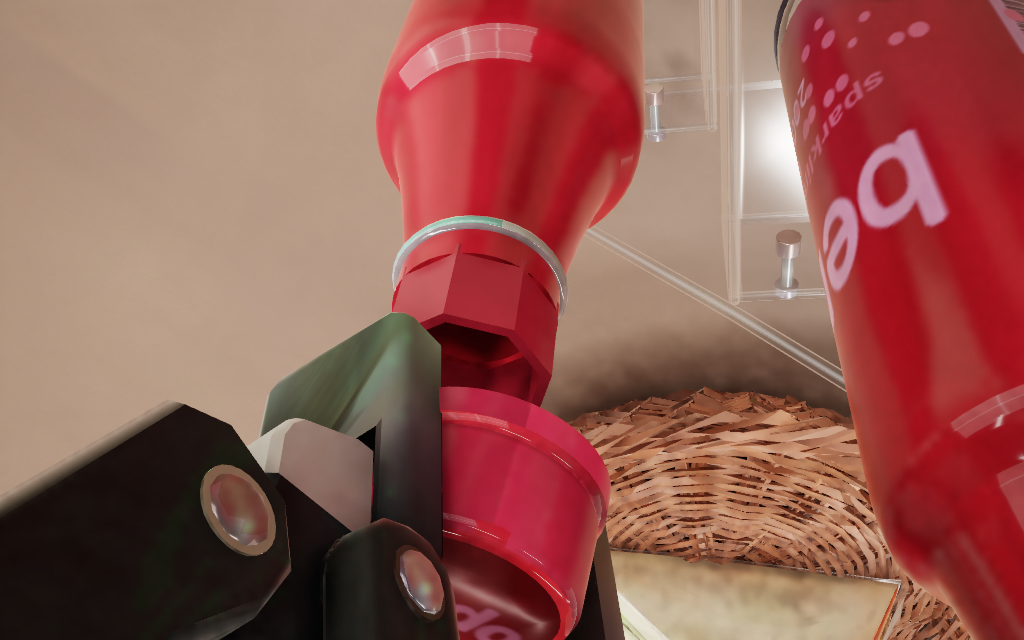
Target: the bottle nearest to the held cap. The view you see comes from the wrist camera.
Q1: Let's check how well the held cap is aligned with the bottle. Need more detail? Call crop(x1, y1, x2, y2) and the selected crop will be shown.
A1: crop(340, 190, 790, 640)
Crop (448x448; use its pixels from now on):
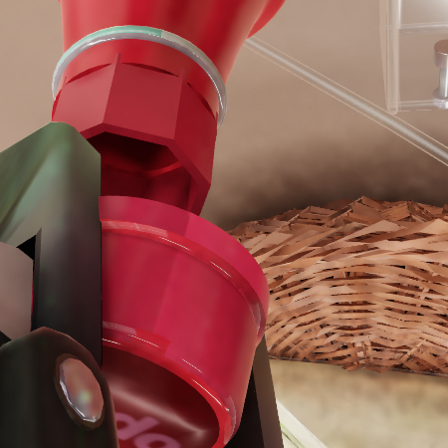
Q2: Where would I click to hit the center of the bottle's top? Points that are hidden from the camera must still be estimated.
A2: x=121, y=189
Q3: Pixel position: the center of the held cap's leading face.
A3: x=149, y=277
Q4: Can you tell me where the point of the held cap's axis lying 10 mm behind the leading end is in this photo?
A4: x=126, y=348
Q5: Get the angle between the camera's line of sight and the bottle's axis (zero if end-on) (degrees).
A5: 47.2
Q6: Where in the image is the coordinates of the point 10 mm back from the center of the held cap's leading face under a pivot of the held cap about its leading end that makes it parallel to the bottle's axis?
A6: x=139, y=347
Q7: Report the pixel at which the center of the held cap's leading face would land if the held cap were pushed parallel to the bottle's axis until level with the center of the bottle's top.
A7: x=164, y=179
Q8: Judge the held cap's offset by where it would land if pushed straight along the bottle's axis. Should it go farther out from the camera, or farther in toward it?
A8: Farther out from the camera, 3.3 mm.
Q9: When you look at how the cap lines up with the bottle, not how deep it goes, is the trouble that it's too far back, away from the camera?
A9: No
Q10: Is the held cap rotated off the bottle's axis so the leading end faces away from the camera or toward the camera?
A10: Toward
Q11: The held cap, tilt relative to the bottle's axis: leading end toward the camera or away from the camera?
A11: Toward
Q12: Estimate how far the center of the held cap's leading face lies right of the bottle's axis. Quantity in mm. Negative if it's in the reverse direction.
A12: 5.4
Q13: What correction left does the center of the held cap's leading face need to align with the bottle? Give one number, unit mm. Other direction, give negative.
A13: 5.4
